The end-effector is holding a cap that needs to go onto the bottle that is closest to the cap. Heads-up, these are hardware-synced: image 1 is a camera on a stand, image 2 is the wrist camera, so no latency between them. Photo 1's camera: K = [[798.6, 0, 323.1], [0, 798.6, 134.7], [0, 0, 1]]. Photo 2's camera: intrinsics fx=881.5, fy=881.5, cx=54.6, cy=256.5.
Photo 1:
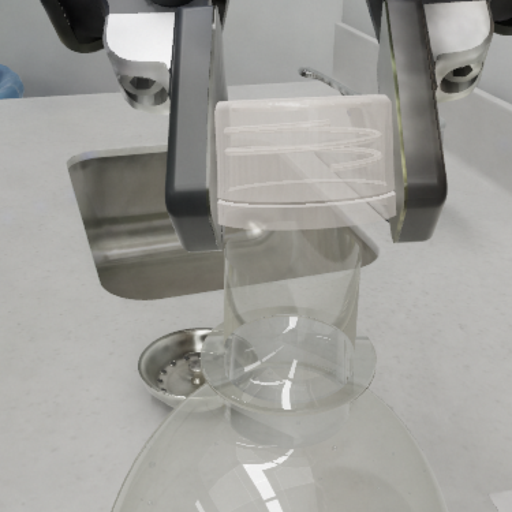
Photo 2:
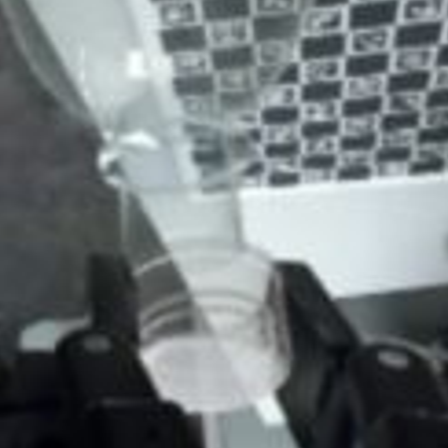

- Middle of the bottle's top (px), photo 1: [289, 345]
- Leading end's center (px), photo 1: [306, 214]
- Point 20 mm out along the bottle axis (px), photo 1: [293, 243]
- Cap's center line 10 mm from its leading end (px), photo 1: [303, 154]
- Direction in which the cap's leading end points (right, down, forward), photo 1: [0.04, 1.00, 0.05]
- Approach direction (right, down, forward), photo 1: [-0.05, 0.95, 0.32]
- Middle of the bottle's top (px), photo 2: [176, 168]
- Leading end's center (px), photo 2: [198, 285]
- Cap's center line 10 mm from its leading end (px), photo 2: [201, 330]
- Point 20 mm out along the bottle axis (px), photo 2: [184, 261]
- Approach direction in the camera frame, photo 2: [-0.04, -0.93, 0.35]
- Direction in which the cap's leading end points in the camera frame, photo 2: [0.03, -0.80, 0.60]
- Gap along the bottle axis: 2.5 cm
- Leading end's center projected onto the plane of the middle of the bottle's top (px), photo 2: [186, 166]
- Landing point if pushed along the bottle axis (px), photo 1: [300, 343]
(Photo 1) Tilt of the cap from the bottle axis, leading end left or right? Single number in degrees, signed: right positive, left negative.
5
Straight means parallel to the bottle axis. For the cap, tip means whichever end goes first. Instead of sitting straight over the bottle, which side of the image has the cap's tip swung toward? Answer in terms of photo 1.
Right
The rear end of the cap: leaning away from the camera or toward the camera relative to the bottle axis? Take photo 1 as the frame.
Away
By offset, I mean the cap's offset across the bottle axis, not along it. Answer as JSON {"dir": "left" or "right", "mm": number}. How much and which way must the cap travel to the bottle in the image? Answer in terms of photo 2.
{"dir": "left", "mm": 2}
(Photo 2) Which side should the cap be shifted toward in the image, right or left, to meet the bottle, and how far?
Left, 2 mm
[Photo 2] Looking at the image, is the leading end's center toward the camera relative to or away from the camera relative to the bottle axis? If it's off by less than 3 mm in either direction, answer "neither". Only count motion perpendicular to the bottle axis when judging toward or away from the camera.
neither
